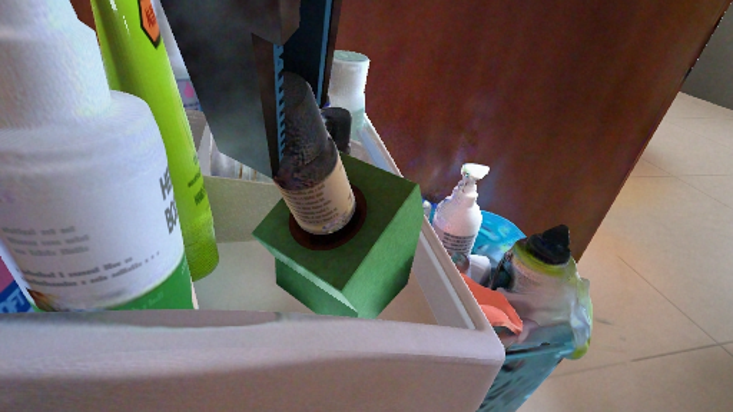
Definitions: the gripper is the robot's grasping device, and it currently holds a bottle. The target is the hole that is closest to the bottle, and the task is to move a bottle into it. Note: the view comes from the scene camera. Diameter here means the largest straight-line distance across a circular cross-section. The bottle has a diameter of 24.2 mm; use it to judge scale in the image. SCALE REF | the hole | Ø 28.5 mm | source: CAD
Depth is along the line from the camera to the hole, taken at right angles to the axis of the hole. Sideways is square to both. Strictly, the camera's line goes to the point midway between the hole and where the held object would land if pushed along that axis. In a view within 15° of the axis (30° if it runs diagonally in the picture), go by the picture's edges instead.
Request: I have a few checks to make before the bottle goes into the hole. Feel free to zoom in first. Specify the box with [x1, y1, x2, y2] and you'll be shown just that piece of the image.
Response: [220, 50, 400, 230]
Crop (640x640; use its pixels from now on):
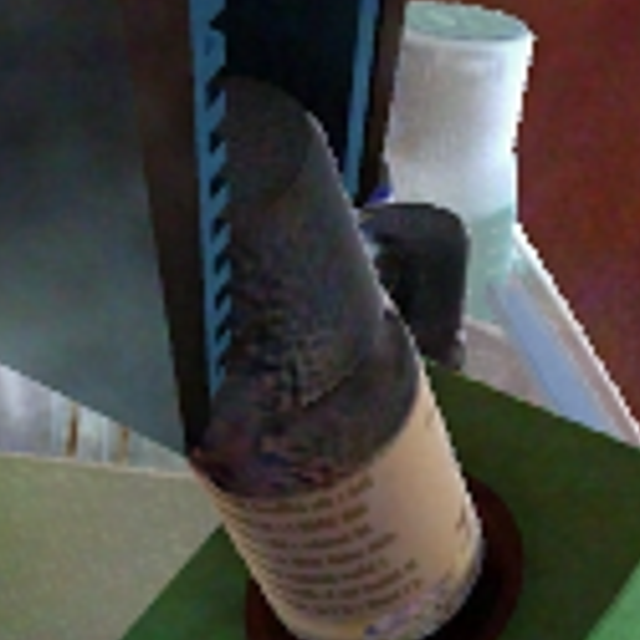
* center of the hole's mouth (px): x=381, y=579
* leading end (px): x=376, y=564
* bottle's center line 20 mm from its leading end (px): x=327, y=459
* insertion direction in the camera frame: [0.23, 0.53, 0.82]
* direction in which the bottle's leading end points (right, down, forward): [0.15, 0.53, 0.84]
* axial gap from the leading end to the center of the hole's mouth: 3.1 mm
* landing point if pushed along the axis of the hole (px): x=385, y=578
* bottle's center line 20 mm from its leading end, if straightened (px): x=311, y=459
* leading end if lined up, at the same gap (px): x=372, y=565

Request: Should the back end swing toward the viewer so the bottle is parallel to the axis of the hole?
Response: no

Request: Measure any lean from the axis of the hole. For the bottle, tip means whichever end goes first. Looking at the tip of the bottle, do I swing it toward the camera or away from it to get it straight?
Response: Toward

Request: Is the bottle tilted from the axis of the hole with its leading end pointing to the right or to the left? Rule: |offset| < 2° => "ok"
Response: left

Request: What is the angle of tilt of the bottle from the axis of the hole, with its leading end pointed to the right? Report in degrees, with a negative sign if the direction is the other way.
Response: -4
